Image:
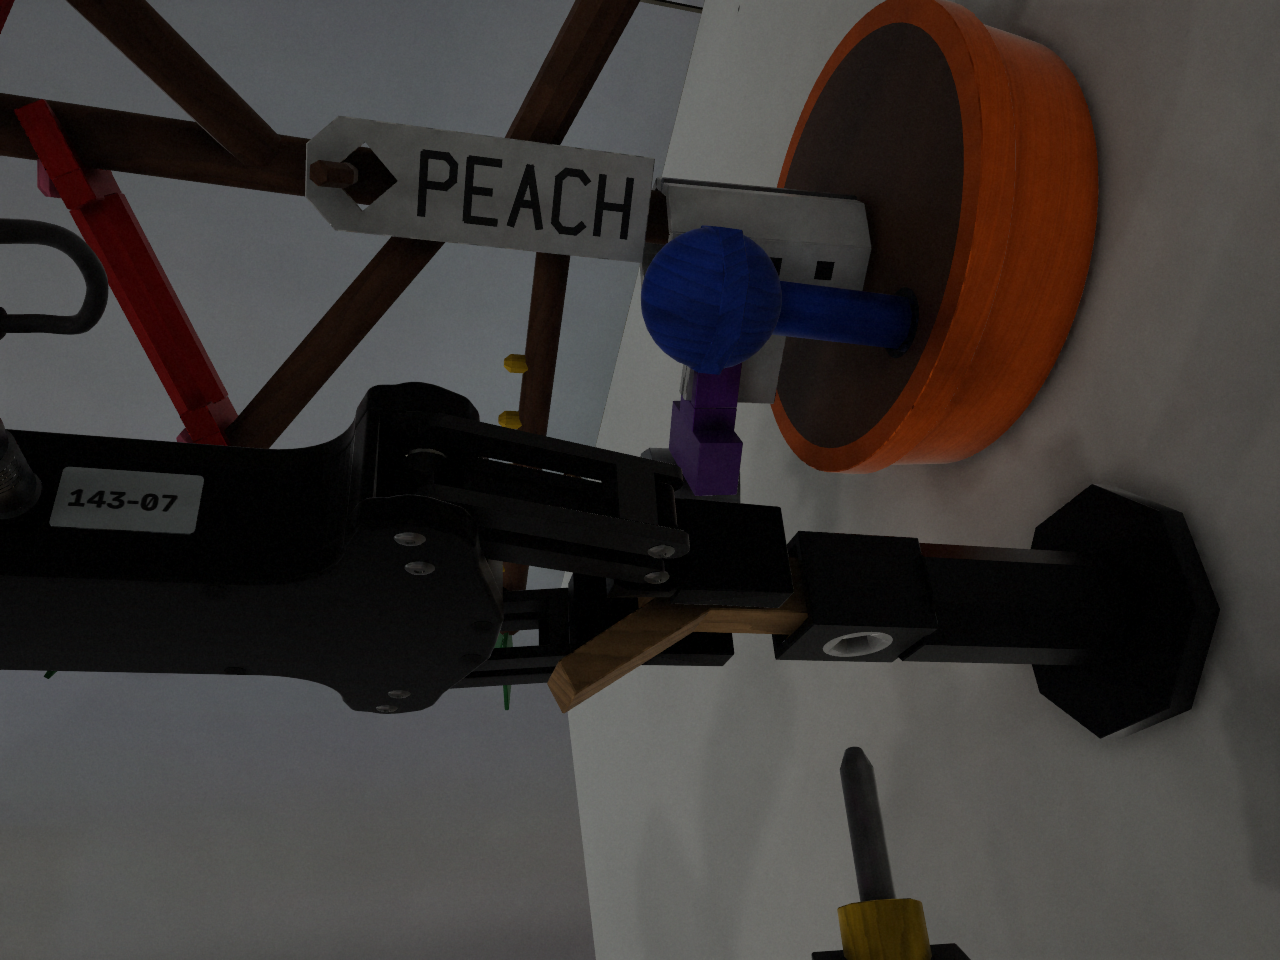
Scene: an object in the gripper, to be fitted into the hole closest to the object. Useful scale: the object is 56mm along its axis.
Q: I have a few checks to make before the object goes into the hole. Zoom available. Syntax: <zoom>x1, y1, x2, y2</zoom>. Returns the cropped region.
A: <zoom>630, 510, 1030, 910</zoom>
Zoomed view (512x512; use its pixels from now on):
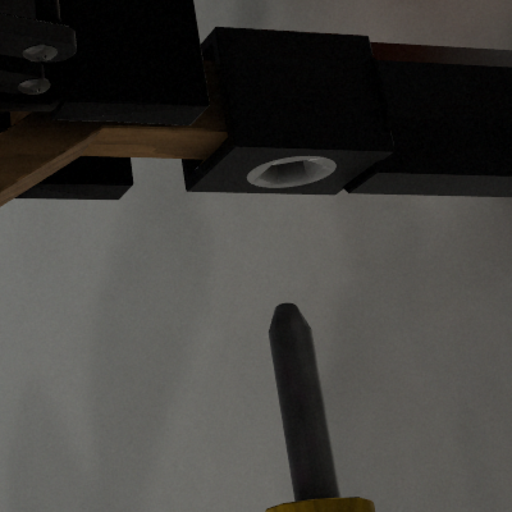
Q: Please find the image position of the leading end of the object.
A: [285, 304]
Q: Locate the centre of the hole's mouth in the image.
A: [291, 172]
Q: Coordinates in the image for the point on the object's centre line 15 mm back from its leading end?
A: [302, 407]
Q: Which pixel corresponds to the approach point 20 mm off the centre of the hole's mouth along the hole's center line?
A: [315, 299]
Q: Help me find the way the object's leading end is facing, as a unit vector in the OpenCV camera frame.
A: [-0.06, -0.86, 0.50]
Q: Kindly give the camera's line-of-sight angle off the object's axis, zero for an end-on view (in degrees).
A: 76.1
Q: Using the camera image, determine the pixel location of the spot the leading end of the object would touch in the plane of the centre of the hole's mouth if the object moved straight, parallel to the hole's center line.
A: [263, 182]
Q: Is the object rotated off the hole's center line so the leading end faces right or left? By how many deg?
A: 0.6° right
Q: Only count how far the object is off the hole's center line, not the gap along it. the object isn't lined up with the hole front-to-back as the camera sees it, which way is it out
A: back, away from the camera
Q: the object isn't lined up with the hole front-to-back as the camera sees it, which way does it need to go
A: forward, toward the camera
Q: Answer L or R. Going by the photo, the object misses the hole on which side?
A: L
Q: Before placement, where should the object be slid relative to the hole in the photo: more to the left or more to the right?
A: It should be slid more to the right.
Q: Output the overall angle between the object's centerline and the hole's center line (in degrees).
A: 0.8
